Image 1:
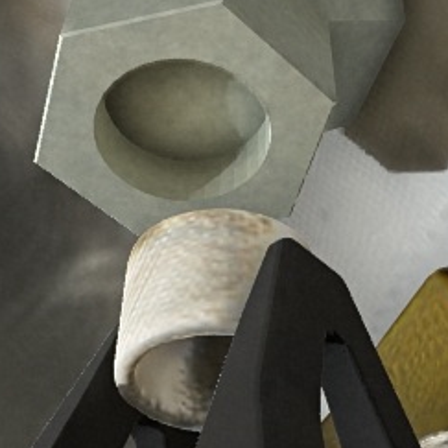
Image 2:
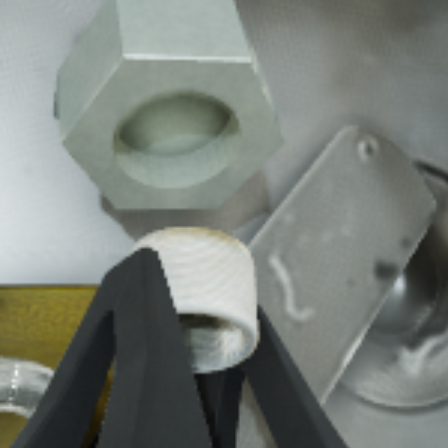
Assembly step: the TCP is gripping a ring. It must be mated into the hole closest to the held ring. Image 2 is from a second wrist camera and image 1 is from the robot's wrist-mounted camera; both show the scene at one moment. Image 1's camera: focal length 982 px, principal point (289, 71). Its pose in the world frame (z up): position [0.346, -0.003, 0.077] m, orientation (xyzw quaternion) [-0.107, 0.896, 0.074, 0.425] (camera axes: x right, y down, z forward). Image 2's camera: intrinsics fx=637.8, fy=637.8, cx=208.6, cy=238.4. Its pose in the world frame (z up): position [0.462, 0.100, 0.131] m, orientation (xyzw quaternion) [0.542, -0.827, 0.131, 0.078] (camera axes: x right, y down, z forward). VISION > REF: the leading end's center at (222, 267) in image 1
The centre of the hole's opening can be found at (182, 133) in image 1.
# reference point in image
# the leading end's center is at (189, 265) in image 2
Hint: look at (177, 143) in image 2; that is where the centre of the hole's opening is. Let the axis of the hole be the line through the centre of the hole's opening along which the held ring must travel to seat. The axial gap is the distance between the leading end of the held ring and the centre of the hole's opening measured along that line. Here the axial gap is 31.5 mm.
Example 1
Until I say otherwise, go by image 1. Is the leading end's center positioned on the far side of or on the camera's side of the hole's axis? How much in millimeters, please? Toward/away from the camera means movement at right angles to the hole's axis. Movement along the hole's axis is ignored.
Far side, 1.8 mm
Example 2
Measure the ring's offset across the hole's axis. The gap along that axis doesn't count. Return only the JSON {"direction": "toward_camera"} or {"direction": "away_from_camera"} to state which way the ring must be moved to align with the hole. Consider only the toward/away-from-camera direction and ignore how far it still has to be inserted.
{"direction": "toward_camera"}
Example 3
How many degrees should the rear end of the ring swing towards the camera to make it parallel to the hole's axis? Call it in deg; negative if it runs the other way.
8.8
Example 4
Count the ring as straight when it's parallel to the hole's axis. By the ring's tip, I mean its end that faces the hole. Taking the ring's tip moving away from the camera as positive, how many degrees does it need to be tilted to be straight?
8.8°
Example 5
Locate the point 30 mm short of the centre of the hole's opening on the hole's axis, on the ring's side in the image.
(168, 248)
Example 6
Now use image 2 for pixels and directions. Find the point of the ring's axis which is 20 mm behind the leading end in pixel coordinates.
(188, 343)
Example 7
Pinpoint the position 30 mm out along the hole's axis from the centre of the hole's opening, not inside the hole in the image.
(194, 235)
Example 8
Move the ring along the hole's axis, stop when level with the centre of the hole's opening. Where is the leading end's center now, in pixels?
(172, 168)
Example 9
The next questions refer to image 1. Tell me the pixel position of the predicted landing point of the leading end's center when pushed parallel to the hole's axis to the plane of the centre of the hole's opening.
(228, 144)
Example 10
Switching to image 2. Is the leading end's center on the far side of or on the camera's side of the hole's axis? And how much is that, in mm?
Far side, 8.5 mm
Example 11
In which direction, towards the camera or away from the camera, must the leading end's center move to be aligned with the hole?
Towards
